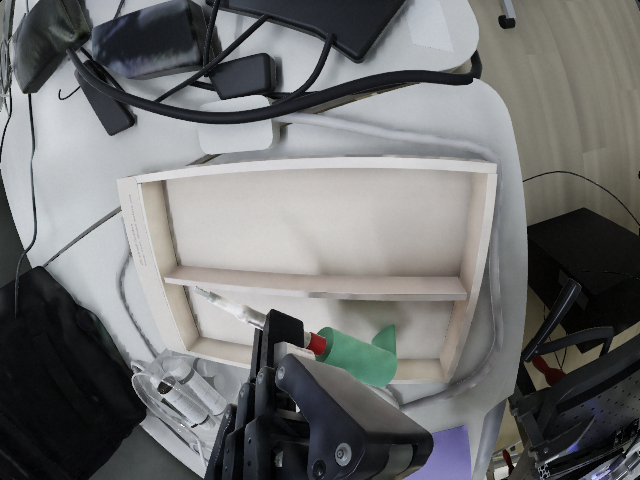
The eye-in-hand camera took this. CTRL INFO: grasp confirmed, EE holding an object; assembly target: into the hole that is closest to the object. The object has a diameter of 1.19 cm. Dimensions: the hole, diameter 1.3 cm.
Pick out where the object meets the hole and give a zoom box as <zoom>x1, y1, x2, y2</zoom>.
<zoom>260, 320, 360, 420</zoom>
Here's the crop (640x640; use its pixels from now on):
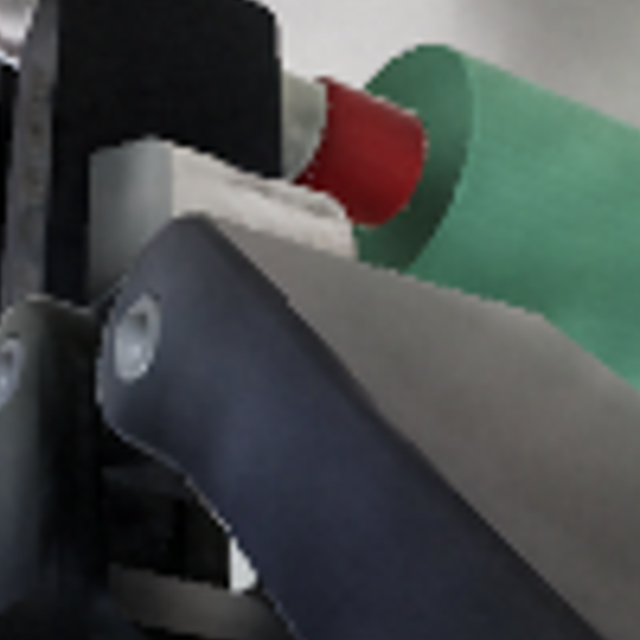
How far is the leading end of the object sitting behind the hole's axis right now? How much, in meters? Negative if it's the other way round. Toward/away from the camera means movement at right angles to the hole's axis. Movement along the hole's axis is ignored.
-0.0072
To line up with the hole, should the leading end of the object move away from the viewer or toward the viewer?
Away
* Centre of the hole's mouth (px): [387, 169]
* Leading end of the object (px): [401, 174]
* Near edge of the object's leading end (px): [430, 186]
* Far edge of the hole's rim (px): [357, 157]
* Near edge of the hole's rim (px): [418, 182]
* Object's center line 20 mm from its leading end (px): [218, 100]
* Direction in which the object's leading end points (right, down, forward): [0.82, 0.48, 0.32]
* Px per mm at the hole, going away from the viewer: 5.0
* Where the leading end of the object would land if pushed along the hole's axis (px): [421, 182]
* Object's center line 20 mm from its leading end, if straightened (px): [219, 100]
